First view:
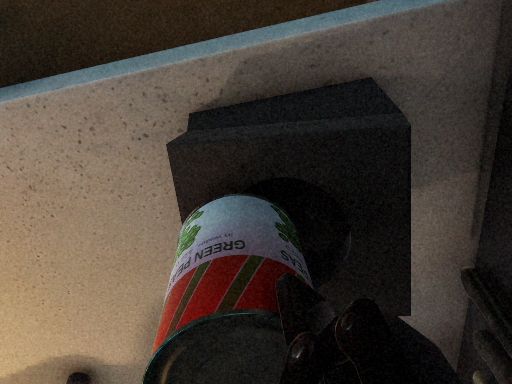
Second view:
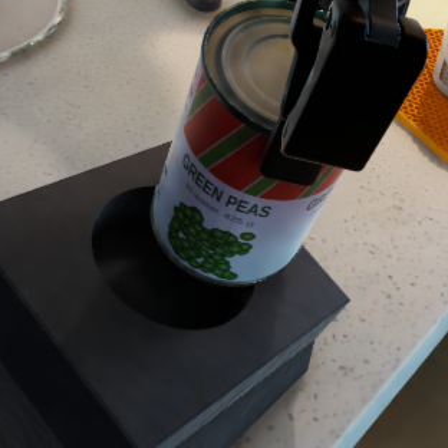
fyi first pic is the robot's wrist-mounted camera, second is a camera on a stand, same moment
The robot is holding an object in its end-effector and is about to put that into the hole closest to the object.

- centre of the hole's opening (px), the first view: (285, 237)
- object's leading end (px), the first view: (238, 248)
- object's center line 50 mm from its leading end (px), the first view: (240, 296)
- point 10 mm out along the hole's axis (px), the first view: (283, 245)
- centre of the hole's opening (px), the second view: (177, 253)
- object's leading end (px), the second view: (229, 217)
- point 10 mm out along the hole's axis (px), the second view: (186, 241)
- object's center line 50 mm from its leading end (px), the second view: (256, 157)
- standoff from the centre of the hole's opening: 12.9 mm
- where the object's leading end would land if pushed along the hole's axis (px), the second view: (218, 232)
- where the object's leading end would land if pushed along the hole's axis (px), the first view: (243, 238)
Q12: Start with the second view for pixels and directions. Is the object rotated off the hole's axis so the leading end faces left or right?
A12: right
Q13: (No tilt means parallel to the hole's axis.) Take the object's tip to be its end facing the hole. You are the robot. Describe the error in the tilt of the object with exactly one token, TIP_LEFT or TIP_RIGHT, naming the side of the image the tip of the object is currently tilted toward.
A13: TIP_RIGHT
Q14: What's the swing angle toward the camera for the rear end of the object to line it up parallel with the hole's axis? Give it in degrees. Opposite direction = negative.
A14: -13
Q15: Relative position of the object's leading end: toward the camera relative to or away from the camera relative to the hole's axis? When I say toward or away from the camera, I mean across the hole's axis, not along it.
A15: away
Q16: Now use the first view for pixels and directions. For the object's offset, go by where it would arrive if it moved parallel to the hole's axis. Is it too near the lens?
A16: No
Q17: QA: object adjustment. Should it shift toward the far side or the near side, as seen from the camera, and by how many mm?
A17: Near side, 12.3 mm
